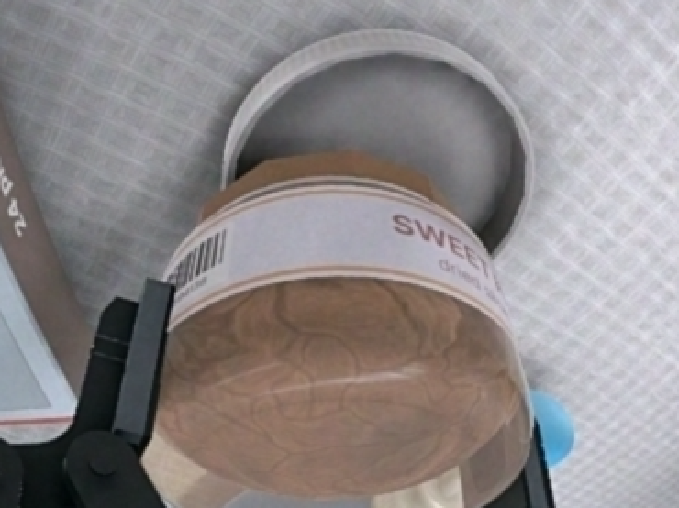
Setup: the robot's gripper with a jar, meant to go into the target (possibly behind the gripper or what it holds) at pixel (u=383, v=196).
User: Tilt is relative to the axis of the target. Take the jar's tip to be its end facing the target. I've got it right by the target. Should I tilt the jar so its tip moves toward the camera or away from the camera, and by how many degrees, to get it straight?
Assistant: Tip away from the camera, 5°

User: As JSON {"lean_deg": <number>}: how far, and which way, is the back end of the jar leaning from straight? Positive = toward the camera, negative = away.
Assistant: {"lean_deg": -5}

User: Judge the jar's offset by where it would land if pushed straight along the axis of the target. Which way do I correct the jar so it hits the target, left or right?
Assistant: right

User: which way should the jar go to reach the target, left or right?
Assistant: right

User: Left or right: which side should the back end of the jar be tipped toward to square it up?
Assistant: Right

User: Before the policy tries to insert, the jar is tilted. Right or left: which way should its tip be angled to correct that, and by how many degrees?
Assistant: Left, 4 degrees

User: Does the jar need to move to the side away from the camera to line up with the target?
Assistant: No

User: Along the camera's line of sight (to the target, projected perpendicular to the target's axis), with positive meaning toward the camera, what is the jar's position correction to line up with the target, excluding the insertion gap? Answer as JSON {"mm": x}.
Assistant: {"mm": 15.2}
